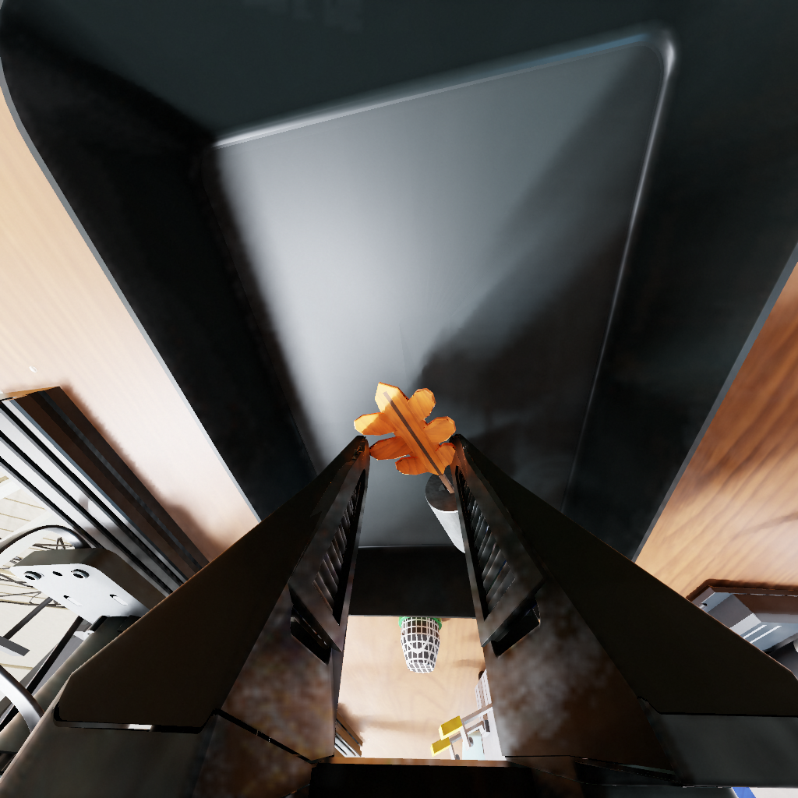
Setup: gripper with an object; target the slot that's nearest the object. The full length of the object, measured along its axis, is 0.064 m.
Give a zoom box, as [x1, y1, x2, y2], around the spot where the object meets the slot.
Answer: [390, 410, 530, 550]
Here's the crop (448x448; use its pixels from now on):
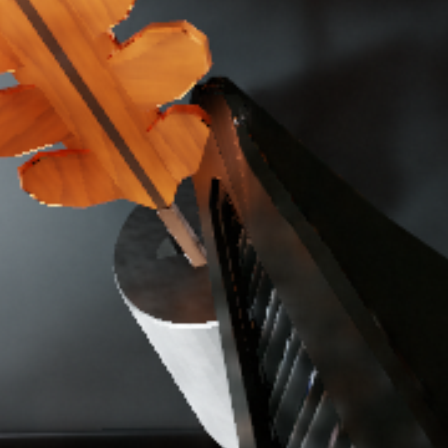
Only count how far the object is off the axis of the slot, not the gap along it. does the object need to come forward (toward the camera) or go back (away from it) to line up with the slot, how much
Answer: back, 5 mm
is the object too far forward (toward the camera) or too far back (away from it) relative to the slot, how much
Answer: too far forward, 5 mm
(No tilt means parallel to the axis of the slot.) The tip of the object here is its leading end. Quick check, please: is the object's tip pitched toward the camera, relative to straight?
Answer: No
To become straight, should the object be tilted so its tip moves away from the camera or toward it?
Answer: It should be tilted so its tip moves toward the camera.
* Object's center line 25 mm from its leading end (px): [124, 147]
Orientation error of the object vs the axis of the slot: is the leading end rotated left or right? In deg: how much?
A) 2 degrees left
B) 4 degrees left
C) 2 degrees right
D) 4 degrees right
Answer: D
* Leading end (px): [201, 260]
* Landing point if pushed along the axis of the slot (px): [203, 264]
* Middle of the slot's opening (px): [200, 237]
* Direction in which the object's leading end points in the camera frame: [0.50, 0.76, 0.40]
